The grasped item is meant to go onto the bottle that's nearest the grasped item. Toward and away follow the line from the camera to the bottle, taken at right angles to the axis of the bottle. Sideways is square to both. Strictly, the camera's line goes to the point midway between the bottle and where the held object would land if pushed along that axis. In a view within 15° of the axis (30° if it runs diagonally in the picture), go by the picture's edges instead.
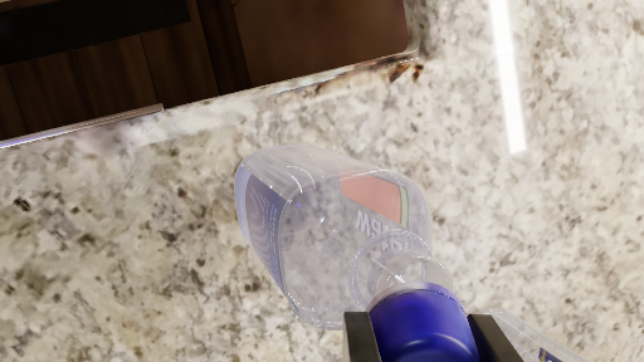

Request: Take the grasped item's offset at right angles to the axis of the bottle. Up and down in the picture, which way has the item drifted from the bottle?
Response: Down
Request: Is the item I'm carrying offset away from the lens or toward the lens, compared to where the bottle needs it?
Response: It's offset toward the lens.
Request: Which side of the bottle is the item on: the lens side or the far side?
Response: the lens side
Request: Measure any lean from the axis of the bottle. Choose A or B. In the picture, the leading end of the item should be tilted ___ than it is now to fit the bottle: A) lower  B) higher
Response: A
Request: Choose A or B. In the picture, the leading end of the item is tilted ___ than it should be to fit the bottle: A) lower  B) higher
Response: B
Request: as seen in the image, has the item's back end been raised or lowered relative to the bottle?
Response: it's been lowered.
